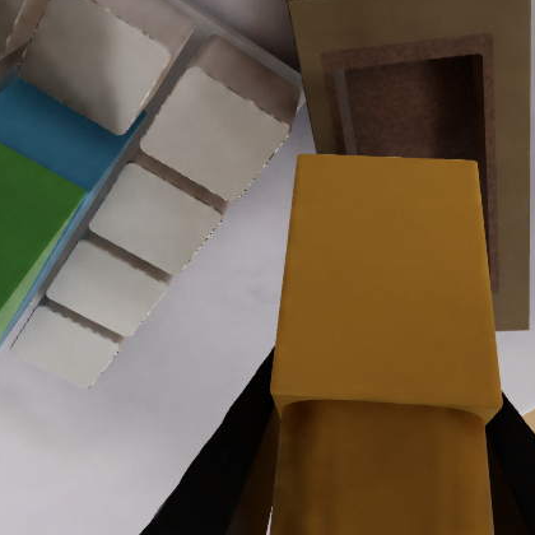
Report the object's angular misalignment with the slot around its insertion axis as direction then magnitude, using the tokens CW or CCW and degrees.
CW 10
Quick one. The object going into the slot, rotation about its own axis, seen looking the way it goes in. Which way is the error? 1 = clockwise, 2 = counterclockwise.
1
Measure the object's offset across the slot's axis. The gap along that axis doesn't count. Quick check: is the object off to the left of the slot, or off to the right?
It's off to the left.
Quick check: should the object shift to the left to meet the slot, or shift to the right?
It should shift to the right.
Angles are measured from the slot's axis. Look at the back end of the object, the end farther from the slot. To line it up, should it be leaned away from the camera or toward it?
Toward it
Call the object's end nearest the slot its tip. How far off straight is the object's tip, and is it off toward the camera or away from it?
23°, toward the camera
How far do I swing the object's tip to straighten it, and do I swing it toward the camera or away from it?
23°, away from the camera
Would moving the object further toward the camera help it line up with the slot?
No
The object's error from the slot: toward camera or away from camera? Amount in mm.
Toward camera, 1.7 mm.
